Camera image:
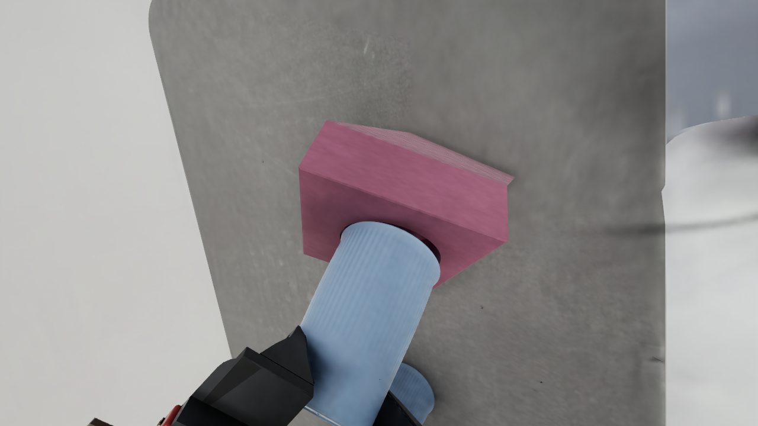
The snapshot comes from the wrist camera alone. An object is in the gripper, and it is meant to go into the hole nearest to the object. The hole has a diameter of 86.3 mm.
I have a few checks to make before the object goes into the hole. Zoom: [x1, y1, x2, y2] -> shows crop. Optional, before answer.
[240, 86, 580, 426]
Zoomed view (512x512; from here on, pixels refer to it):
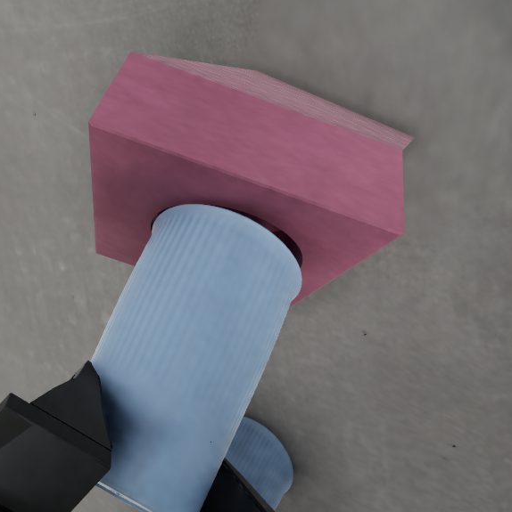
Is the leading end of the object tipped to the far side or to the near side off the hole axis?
far side
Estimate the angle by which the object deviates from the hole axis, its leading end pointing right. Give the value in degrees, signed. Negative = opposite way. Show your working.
Leading end at (223, 259)
50 mm back along its center line: (184, 345)
If it were straight, that would be at (198, 355)
The difference has a component of 15.7 px left
At about 2.18 px/mm, that's 15.7 / 2.18 = 7.2 mm
Its tail end leans asin(7.2 / 50) = 8° that way, so its leading end points right
=> 8
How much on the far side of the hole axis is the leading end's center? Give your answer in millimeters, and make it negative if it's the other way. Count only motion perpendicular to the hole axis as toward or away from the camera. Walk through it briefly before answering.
Leading end at (223, 259), hole at (224, 248)
Gap along the axis ≈ 9.3 mm
Pushed straight in, it lands at (227, 244)
Its miss has a component of 4.3 px to the near side
Scale that way ≈ 0.8 px/mm
Offset = 4.3 / 0.8 = 5.4 mm
=> -5.4
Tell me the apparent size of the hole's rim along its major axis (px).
156
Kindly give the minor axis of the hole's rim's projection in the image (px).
69
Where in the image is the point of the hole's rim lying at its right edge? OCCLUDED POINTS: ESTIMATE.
(299, 268)
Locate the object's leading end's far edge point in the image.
(212, 295)
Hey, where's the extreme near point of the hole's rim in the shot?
(234, 209)
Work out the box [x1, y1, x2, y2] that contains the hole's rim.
[150, 203, 302, 282]
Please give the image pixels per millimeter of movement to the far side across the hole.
0.8
